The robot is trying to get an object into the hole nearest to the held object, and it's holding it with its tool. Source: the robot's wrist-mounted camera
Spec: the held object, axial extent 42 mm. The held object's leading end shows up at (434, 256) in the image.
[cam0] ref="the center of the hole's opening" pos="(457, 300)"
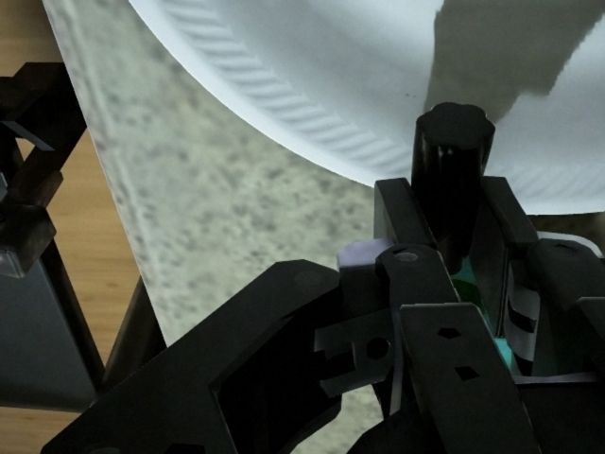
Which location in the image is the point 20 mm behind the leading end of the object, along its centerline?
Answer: (441, 198)

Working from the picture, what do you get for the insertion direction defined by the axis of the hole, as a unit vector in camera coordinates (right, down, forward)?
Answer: [0.06, 0.74, 0.67]

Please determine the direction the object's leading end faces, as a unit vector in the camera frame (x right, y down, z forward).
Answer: [0.04, 0.70, 0.71]

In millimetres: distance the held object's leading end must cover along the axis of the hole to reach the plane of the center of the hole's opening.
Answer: 27.9 mm

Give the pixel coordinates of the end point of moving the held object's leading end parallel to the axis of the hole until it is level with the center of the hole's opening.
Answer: (427, 328)

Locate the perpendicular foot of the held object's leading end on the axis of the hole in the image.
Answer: (466, 228)

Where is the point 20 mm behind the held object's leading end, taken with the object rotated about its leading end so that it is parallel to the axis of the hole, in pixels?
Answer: (439, 195)

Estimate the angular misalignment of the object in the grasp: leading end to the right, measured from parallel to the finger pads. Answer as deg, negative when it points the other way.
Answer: 2

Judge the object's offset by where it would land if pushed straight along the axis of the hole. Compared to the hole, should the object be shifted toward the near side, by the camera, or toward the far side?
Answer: Toward the far side, 11.5 mm.

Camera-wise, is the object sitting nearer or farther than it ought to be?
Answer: nearer

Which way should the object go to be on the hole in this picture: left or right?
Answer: right

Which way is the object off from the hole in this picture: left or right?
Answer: left

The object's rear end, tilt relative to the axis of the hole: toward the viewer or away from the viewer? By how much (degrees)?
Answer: 2° toward

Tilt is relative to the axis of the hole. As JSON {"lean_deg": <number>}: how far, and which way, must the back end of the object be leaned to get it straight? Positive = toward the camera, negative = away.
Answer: {"lean_deg": -2}

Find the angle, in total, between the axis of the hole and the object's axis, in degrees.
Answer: 3
